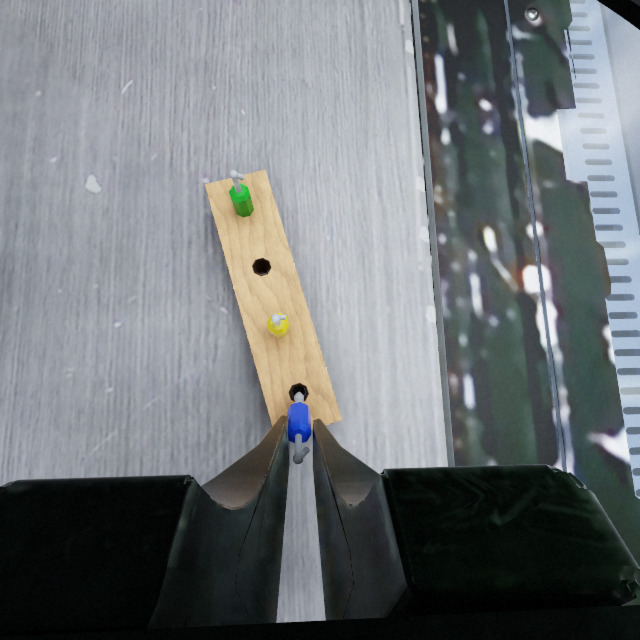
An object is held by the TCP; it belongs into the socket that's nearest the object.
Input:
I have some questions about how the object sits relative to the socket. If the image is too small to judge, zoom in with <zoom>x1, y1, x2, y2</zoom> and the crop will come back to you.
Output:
<zoom>250, 350, 350, 450</zoom>
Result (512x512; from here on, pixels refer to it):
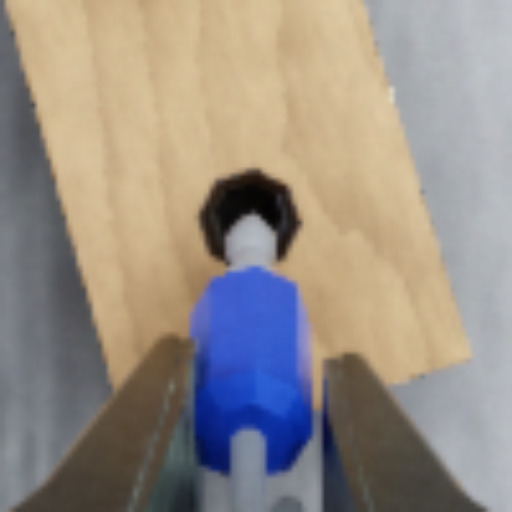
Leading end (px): (251, 221)
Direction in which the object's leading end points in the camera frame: [-0.05, -0.27, 0.96]
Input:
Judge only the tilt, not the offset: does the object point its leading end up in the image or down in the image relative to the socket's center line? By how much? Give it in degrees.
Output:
24.7° up
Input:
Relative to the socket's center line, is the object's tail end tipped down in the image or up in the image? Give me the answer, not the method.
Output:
Down
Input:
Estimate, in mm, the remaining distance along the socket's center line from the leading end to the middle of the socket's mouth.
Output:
Unclear from nearly end-on: roughly 0 to 16 mm. A side view would settle it.
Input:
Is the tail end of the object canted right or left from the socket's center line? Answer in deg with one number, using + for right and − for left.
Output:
-0.4
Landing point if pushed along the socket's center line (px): (251, 220)
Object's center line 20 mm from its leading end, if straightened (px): (252, 231)
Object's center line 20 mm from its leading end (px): (250, 335)
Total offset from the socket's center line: 0.2 mm
